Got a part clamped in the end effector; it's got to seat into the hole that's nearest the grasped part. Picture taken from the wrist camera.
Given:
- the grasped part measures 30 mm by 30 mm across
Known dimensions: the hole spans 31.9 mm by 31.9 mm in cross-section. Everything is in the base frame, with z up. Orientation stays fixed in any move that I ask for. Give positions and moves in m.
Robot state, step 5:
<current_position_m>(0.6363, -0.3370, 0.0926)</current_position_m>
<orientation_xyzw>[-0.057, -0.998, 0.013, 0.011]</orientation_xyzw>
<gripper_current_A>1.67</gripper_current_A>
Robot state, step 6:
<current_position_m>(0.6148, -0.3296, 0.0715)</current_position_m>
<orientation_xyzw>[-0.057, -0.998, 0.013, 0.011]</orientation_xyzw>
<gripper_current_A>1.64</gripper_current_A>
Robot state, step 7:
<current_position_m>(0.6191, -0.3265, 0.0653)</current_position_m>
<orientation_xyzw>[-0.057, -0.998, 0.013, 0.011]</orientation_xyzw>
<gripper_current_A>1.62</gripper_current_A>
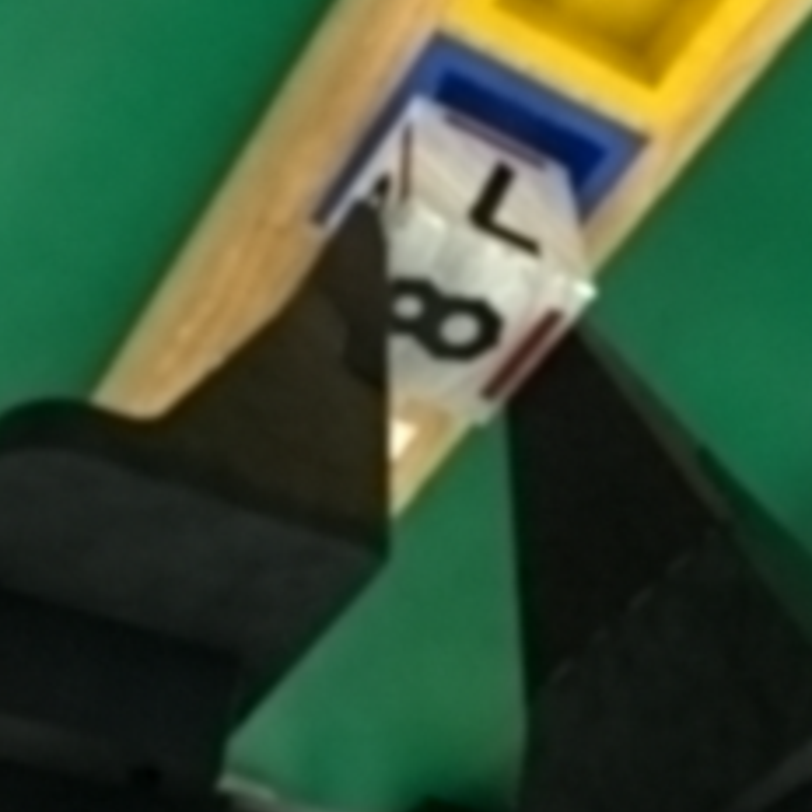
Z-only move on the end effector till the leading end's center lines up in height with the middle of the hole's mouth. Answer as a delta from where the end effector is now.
(0.0000, 0.0000, -0.0010)

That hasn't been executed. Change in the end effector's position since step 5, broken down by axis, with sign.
(-0.0172, 0.0105, -0.0273)

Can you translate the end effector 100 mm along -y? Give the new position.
(0.6191, -0.4265, 0.0653)
